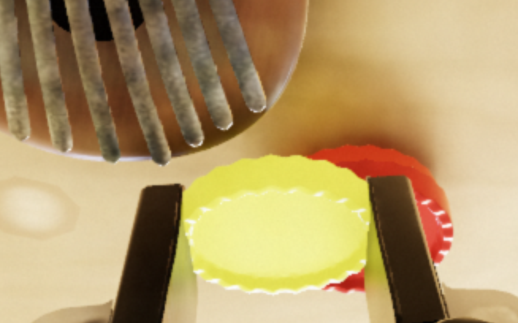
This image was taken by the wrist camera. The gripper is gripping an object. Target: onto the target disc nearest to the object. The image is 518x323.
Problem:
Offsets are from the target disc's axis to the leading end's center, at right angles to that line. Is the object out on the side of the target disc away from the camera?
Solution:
No

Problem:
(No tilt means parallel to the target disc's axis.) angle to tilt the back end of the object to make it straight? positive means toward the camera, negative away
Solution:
+6°

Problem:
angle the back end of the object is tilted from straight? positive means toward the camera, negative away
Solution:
-6°

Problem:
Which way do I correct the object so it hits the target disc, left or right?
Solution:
right
